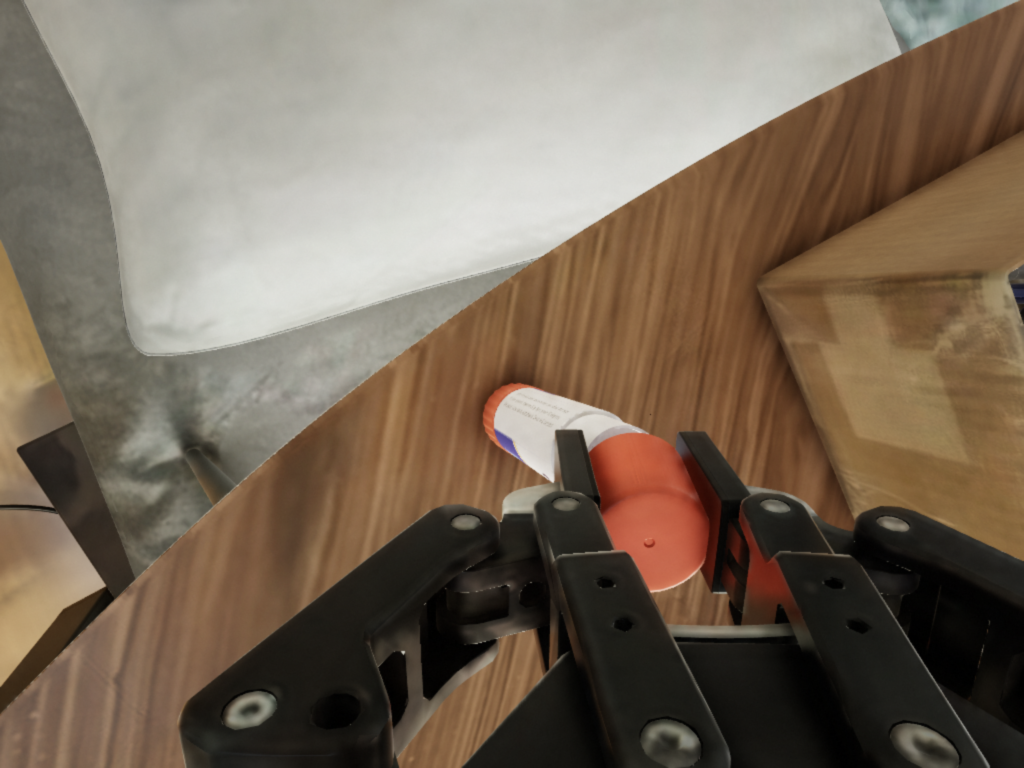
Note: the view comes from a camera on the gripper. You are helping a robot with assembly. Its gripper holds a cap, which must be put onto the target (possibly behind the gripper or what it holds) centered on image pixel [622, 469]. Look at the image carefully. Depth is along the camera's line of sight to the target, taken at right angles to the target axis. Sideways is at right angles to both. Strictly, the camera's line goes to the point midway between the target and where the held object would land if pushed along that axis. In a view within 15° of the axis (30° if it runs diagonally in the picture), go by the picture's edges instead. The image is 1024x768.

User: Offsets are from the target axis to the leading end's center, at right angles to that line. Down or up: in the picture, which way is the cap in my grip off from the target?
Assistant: down

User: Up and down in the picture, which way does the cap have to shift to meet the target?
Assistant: Up

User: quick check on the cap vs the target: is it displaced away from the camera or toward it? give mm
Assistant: toward the camera, 0.9 mm

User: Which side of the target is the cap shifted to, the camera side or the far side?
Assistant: The camera side, 0.9 mm.

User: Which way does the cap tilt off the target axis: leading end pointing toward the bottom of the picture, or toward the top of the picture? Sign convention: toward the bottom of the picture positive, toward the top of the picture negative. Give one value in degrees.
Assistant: -22

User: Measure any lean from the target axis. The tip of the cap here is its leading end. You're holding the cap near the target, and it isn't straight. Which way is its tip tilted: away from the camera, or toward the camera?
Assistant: away
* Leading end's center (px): (631, 481)
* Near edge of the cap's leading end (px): (585, 455)
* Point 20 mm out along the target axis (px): (660, 488)
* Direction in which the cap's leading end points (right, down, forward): [0.02, -0.37, 0.93]
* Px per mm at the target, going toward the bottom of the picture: 3.9
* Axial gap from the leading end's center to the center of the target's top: 8.2 mm
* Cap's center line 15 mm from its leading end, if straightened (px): (661, 496)
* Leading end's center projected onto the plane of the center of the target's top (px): (616, 473)
